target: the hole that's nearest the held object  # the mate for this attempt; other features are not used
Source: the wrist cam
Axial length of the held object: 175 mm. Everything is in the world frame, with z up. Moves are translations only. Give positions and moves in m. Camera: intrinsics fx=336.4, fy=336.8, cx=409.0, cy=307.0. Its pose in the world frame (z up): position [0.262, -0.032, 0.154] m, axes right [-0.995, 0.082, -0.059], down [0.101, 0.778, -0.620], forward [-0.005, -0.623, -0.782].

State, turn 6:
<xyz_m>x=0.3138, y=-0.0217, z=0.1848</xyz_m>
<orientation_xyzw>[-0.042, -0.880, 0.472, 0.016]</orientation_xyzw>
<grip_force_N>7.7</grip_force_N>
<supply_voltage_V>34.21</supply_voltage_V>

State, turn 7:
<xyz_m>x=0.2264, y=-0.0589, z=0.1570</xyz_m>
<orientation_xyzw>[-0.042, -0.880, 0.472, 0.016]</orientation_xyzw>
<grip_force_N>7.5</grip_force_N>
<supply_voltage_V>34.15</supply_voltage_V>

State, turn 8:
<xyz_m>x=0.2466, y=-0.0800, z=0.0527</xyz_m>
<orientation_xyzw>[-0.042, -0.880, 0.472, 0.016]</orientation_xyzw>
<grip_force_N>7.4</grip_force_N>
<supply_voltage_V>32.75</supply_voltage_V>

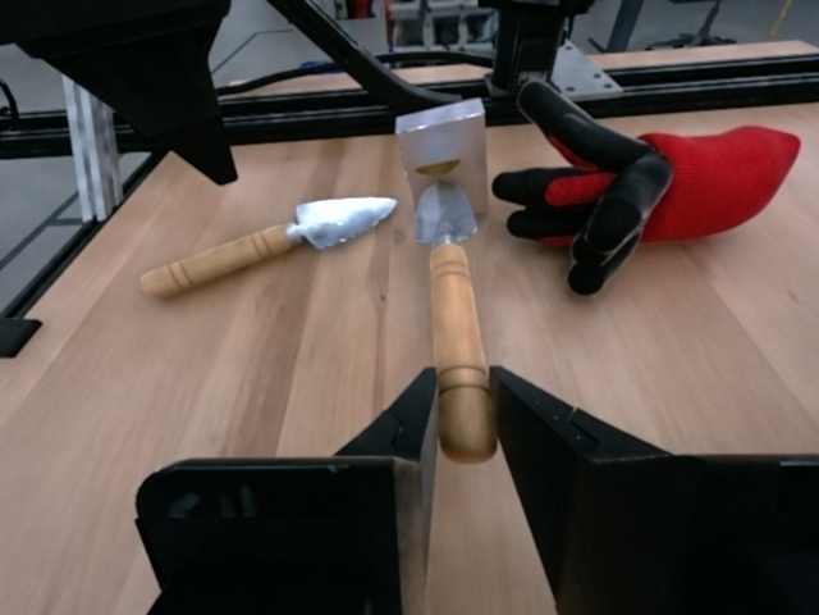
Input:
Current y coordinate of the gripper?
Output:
-0.0800
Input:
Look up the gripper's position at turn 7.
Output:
x=0.2264, y=-0.0589, z=0.1570
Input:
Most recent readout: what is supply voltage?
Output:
32.75 V
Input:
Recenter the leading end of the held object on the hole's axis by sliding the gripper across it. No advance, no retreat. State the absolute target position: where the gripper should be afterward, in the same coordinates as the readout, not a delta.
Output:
x=0.2474, y=-0.0801, z=0.0590
